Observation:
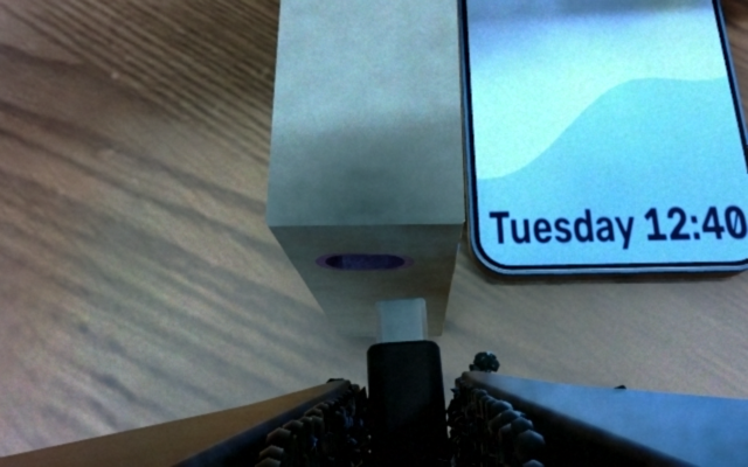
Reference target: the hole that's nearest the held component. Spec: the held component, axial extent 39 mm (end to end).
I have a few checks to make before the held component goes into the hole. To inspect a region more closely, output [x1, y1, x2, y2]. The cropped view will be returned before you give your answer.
[180, 157, 490, 467]
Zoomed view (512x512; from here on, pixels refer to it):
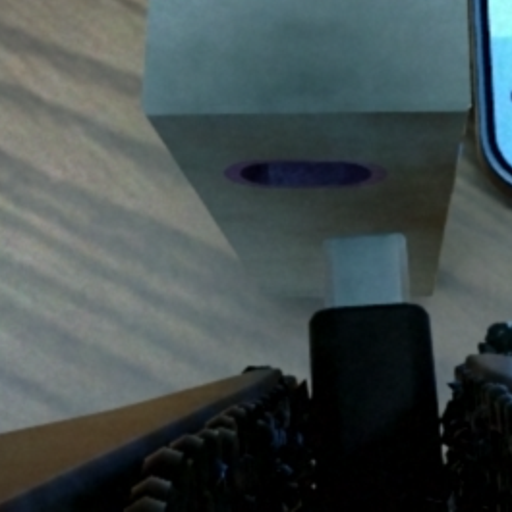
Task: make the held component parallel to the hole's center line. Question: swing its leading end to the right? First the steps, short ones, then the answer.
Leading end at (363, 237)
20 mm back along its center line: (377, 444)
If it were straight, that would be at (363, 446)
The difference has a component of 13.1 px to the right
At about 10.82 px/mm, that's 13.1 / 10.82 = 1.2 mm
Its tail end leans asin(1.2 / 20) = 3° that way, so its leading end points to the left
Answer: yes
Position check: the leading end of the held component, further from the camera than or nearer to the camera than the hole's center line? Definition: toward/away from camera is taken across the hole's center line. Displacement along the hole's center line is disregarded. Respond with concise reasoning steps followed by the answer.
Leading end at (363, 237), hole at (305, 174)
Gap along the axis ≈ 5.7 mm
Pushed straight in, it lands at (363, 183)
Its miss has a component of 8.7 px further from the camera
Scale that way ≈ 2.8 px/mm
Offset = 8.7 / 2.8 = 3.1 mm
Answer: further
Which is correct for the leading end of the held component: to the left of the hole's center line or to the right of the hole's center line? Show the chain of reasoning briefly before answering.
Leading end at (363, 237), hole at (305, 174)
Gap along the axis ≈ 5.7 mm
Pushed straight in, it lands at (363, 183)
Its miss has a component of 57.4 px to the right
Scale that way ≈ 10.0 px/mm
Offset = 57.4 / 10.0 = 5.7 mm
Answer: right
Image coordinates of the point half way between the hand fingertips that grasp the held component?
(376, 431)
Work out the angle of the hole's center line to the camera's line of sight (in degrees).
73°
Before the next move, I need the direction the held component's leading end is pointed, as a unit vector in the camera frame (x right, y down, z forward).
[-0.05, -0.91, 0.42]
